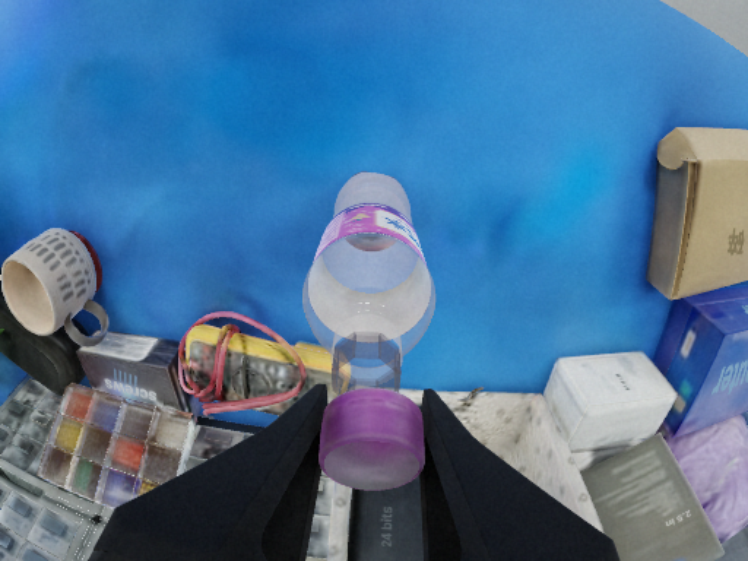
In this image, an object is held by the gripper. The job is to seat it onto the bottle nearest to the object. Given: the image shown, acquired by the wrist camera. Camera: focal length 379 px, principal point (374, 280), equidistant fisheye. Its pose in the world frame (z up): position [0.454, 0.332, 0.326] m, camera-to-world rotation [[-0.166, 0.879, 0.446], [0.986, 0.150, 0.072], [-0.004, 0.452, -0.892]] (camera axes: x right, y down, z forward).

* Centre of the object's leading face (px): (372, 421)
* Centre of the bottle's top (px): (366, 382)
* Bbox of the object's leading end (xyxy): [323, 387, 422, 448]
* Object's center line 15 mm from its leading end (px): (371, 462)

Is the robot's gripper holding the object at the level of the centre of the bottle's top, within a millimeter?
No
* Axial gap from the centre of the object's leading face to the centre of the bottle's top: 18 mm
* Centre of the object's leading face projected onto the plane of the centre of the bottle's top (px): (373, 382)

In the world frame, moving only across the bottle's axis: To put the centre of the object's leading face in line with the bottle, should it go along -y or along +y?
-y

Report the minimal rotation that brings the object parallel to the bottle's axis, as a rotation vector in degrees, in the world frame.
[0, -3, 0]

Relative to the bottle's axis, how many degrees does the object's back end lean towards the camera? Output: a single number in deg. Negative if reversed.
-3

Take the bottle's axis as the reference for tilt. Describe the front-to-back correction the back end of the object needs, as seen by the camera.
Leaning toward the camera

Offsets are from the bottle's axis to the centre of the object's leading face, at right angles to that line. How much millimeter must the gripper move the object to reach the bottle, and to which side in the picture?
2 mm to the left

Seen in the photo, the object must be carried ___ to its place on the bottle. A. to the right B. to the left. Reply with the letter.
B

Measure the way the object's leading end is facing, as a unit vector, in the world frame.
[-0.05, 0.00, -1.00]

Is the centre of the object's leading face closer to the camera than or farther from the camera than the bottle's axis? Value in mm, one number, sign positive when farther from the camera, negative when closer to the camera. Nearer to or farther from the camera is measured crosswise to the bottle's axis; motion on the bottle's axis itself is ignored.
0
